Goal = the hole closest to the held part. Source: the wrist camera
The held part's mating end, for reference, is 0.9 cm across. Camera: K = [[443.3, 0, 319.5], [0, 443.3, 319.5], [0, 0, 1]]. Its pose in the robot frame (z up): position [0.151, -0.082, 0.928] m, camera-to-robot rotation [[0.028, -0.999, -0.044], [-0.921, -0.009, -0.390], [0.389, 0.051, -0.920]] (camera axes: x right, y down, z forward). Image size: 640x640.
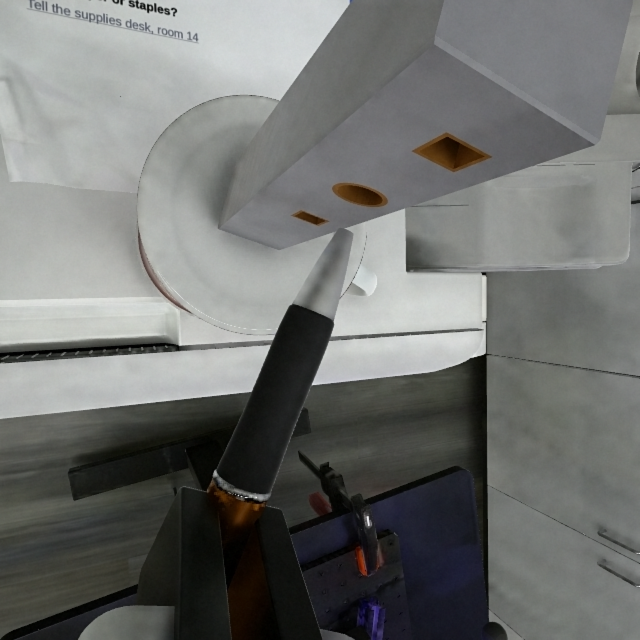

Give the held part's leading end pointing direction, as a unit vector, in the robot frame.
[0.93, -0.36, 0.05]
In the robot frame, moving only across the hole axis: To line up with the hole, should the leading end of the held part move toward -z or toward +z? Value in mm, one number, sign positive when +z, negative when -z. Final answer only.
1
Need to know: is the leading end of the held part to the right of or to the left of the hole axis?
left
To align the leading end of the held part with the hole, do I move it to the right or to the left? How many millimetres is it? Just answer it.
right, 1 mm
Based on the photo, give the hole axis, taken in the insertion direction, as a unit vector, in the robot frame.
[0.97, -0.25, 0.00]
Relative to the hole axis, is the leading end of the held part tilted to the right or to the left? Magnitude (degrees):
right, 7 degrees
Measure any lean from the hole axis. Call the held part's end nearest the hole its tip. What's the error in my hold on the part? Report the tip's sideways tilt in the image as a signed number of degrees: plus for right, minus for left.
7°
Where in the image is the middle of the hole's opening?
[359, 195]
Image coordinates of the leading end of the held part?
[346, 231]
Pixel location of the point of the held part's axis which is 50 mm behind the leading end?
[252, 459]
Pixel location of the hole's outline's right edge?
[382, 201]
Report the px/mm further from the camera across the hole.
1.7
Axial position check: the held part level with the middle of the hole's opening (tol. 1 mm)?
no
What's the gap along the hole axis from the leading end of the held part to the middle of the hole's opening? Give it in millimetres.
8 mm
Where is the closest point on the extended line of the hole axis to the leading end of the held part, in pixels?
[349, 232]
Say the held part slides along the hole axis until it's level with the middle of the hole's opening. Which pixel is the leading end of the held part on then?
[355, 195]
